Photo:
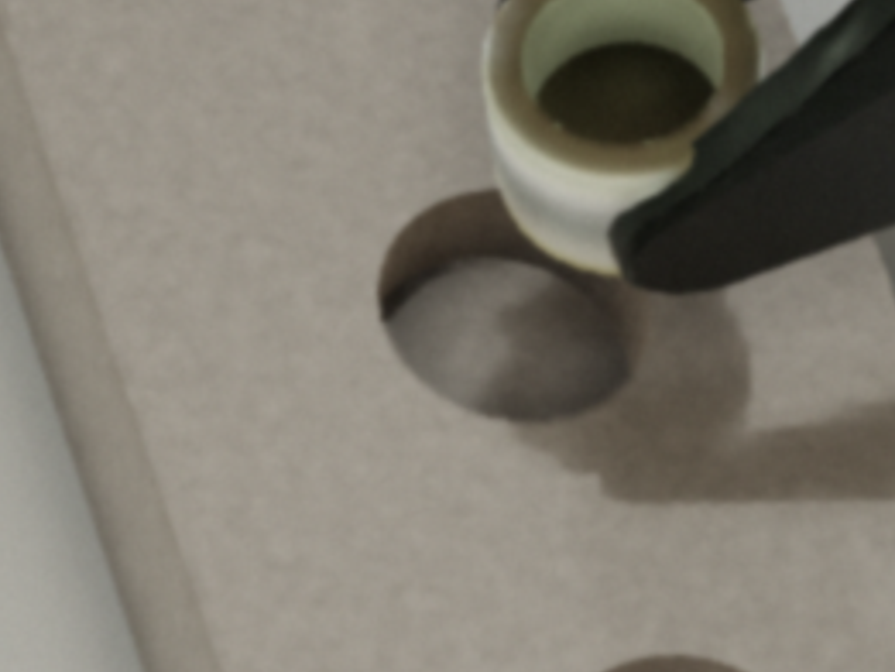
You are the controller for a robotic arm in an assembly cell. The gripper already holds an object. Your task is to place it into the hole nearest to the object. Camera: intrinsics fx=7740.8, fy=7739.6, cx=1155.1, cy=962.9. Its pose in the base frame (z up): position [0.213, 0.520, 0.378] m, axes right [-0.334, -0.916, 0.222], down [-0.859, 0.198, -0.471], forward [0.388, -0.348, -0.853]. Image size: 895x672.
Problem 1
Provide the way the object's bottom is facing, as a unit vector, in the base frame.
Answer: [-0.03, -0.20, -0.98]

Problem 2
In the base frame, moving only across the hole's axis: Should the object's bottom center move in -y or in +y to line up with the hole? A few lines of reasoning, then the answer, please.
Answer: Move right ≈ -4.2 mm, along [-0.52, -0.86, 0.00]
Move away from the camera ≈ 1.0 mm, along [0.86, -0.52, 0.00]
y: -4.2 × -0.86 + 1.0 × -0.52 = 3.1 mm
Answer: +y

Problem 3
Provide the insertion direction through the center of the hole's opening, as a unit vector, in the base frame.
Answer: [0.00, 0.00, -1.00]

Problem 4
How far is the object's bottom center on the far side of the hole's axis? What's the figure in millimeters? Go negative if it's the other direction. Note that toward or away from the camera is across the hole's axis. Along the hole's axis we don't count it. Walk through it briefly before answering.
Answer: Bottom at [630, 177], hole at [514, 304]
Gap along the axis ≈ 16.3 mm
Pushed straight in, it lands at [583, 339]
Its miss has a component of 14.1 px toward the camera
Scale that way ≈ 14.72 px/mm
Offset = 14.1 / 14.72 = 1.0 mm
Answer: -1.0

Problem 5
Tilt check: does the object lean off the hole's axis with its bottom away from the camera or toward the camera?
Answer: away

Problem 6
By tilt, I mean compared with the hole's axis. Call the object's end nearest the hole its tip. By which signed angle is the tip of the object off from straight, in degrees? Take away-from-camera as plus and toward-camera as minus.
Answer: +4°

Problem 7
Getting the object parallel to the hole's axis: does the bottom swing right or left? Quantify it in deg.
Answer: left, 11 deg

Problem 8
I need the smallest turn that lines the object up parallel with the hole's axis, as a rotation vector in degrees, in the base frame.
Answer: [11, -2, 0]
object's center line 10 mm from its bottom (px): [624, 76]
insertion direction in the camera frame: [-0.22, 0.47, 0.85]
